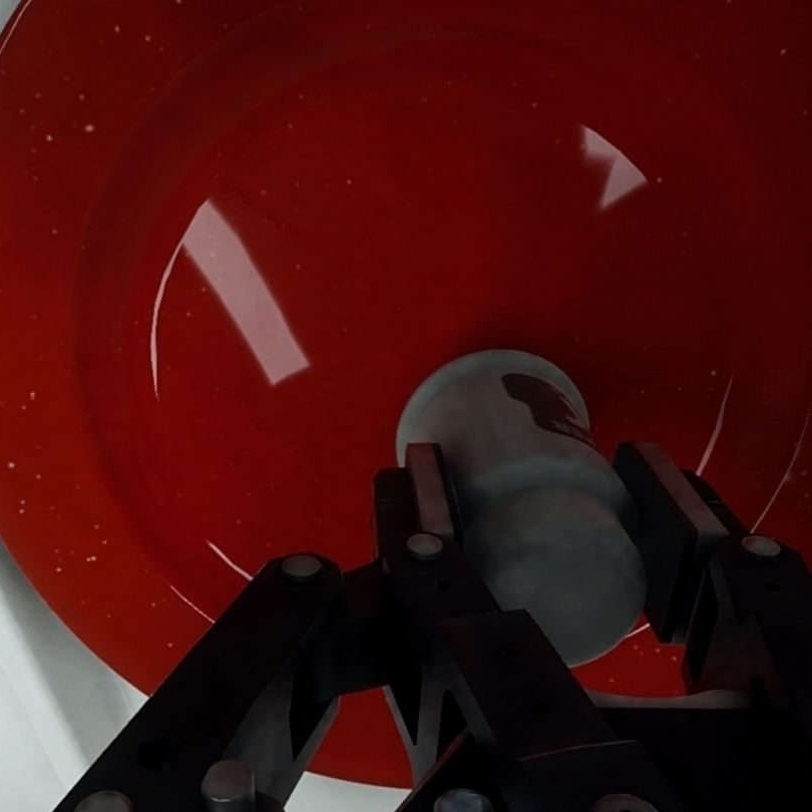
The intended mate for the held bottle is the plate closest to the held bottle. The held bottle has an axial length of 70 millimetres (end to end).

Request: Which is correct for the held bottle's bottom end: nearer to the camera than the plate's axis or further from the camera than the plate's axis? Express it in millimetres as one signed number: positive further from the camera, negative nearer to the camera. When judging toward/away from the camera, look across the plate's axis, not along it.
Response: 2.6

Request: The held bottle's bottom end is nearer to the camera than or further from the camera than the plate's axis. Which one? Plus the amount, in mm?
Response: 2.6 mm further

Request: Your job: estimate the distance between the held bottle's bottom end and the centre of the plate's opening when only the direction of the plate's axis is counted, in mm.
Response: 24.7

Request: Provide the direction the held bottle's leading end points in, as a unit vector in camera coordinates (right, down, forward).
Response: [0.03, -0.48, 0.88]

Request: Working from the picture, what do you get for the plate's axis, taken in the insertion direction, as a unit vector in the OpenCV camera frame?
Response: [0.16, -0.44, 0.88]

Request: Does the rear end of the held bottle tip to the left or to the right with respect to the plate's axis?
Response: Right

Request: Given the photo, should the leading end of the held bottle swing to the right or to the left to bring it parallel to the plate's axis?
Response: Right

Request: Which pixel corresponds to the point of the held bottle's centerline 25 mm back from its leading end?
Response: (510, 486)

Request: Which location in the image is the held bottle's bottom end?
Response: (490, 439)

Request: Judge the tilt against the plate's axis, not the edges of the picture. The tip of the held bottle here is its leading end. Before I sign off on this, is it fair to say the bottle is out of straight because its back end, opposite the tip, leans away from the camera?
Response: Yes

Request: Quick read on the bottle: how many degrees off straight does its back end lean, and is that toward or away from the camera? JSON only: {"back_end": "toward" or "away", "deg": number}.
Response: {"back_end": "away", "deg": 3}

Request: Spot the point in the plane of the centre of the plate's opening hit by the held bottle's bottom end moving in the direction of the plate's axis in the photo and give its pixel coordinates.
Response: (486, 404)

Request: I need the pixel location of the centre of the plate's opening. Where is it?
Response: (413, 396)

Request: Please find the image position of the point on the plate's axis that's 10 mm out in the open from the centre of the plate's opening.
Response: (412, 409)

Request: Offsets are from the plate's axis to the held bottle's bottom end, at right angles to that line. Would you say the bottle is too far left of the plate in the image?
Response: No

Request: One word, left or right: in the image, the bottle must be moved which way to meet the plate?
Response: left
